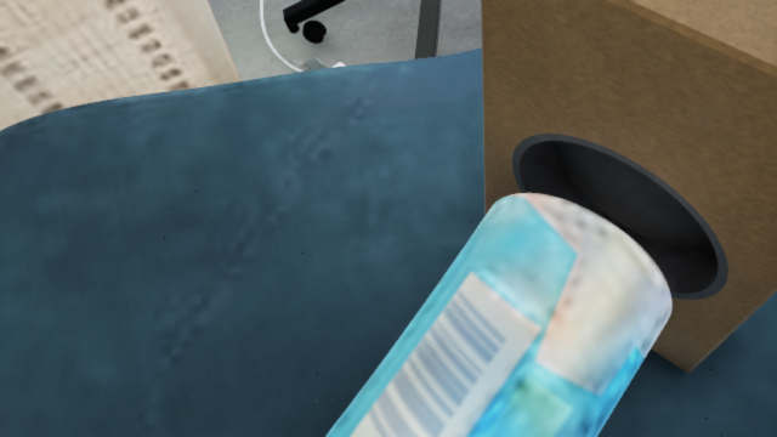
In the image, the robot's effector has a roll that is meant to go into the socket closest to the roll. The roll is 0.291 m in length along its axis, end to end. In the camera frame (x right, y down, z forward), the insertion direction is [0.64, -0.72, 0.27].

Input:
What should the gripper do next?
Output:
Tilt the roll's back end 3 deg to the left and 4 deg further from the camera, pivoting on its leading end. Then push it straight in.
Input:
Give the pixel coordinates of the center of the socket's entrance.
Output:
[610, 220]
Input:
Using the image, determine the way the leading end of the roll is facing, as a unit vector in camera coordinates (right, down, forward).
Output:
[0.60, -0.73, 0.34]
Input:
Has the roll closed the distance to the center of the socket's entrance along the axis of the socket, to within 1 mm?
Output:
no
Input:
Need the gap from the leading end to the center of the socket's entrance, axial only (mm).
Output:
12 mm
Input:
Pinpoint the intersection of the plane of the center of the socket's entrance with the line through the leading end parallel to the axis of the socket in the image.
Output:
[608, 218]
